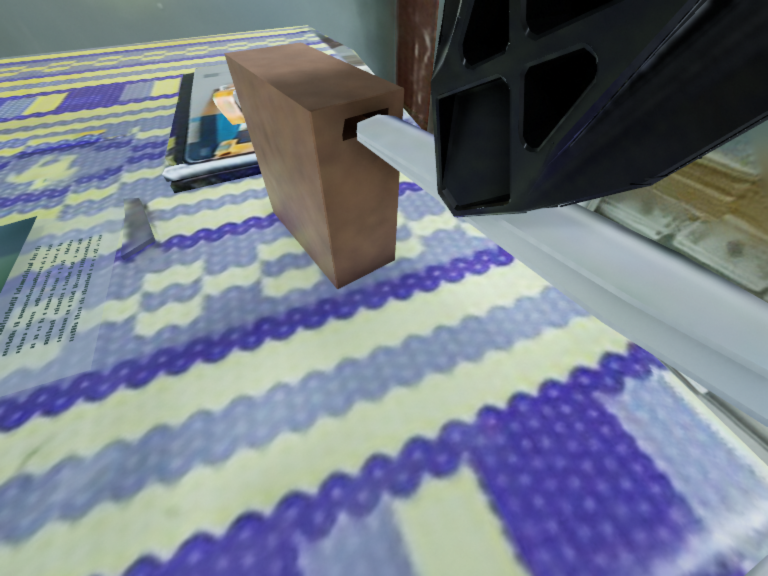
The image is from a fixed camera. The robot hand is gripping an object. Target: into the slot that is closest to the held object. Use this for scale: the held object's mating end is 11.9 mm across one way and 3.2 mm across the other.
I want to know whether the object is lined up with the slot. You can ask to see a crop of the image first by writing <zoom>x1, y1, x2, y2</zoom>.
<zoom>310, 60, 440, 190</zoom>
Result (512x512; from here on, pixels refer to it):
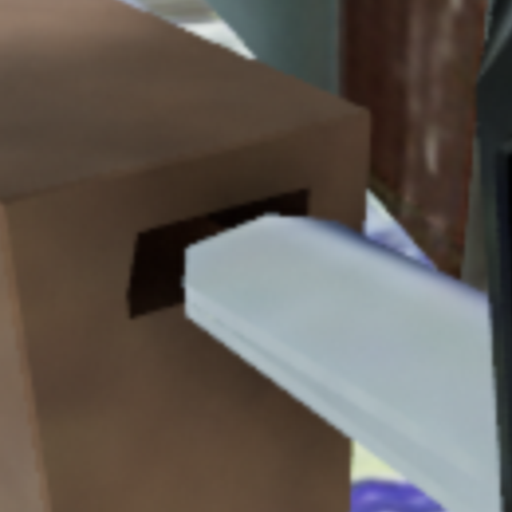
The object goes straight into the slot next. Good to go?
Not yet. Twist the object 6 degrees clockwise, as seen from its back end. Then push it straight in.
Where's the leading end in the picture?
(227, 247)
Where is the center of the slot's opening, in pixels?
(220, 252)
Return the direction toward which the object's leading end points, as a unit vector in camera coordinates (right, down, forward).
[-0.59, -0.62, 0.52]
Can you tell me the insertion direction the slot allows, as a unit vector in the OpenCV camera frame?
[-0.59, -0.62, 0.52]
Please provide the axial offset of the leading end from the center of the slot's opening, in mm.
0.2
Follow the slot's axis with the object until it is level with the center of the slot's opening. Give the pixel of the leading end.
(225, 245)
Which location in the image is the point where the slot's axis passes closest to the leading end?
(222, 253)
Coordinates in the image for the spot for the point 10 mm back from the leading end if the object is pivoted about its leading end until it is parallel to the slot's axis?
(327, 306)
